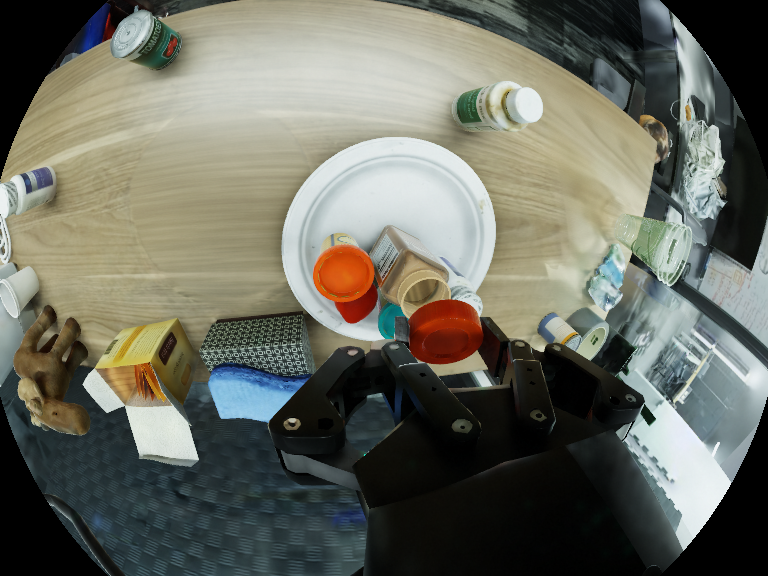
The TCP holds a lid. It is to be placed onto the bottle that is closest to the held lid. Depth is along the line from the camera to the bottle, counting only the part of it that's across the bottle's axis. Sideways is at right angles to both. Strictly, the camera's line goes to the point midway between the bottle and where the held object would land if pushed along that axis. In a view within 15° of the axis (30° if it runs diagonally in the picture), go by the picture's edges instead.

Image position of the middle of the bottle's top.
[426, 300]
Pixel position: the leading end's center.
[443, 325]
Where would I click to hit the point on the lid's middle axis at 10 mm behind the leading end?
[445, 338]
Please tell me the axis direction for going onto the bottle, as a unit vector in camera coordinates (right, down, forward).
[-0.20, -0.47, 0.86]
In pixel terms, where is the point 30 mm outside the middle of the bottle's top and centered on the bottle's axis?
[442, 325]
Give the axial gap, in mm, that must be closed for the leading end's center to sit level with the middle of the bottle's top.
32.8 mm
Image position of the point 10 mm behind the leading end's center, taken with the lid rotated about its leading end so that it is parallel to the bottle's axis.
[449, 335]
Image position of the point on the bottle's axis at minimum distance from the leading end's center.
[444, 328]
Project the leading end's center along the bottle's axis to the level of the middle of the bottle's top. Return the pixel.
[425, 298]
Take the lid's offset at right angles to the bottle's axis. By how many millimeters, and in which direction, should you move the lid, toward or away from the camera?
2.2 mm away from the camera
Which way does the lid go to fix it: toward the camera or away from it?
Away from the camera, 2.2 mm.
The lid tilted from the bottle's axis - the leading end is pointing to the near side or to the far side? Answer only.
near side
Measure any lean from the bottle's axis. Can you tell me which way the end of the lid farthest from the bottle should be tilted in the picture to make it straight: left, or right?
Right
